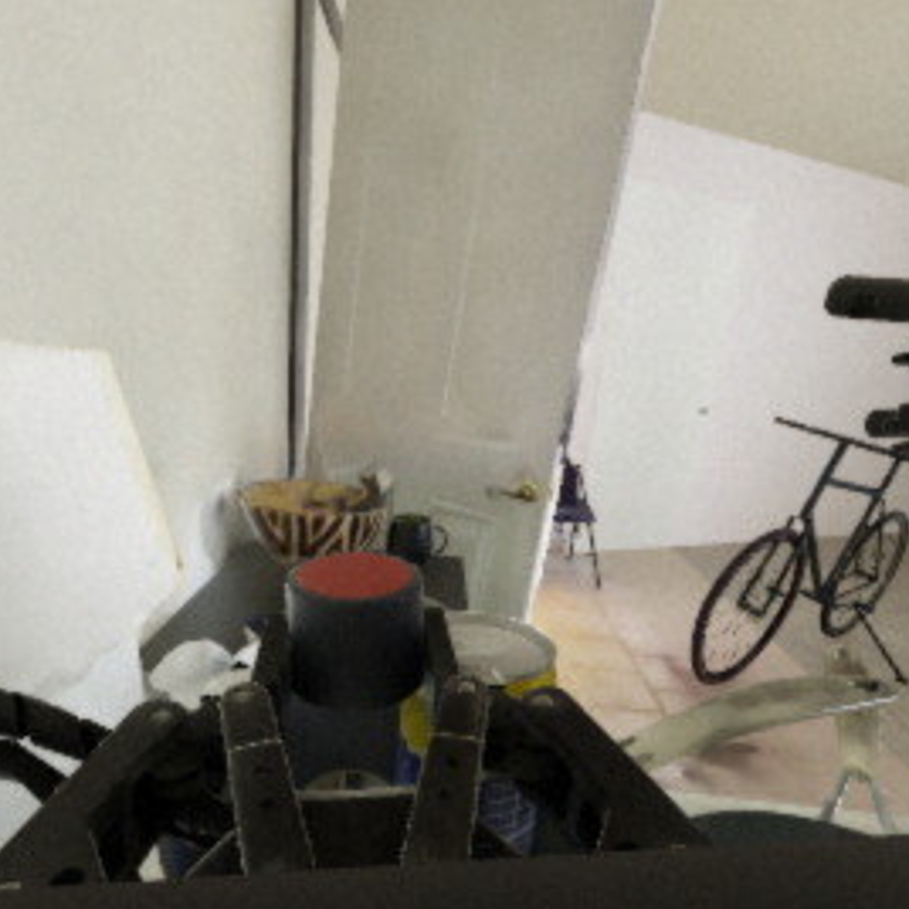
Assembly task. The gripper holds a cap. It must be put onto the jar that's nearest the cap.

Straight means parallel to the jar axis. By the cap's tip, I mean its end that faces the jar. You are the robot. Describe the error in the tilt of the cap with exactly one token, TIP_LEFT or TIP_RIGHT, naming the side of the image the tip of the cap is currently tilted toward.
TIP_RIGHT

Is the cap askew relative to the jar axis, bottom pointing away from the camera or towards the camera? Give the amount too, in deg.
away, 2.6°
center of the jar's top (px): (349, 800)
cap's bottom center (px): (357, 671)
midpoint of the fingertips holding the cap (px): (356, 634)
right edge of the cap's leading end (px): (426, 670)
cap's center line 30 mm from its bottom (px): (355, 585)
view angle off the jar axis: 50.2°
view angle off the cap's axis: 58.5°
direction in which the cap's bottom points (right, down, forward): [-0.02, 0.93, 0.37]
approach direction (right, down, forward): [-0.08, 0.94, 0.33]
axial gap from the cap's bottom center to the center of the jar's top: 48.5 mm
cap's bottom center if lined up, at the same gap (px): (357, 674)
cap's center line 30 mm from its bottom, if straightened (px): (362, 583)
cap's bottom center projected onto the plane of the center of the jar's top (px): (350, 796)
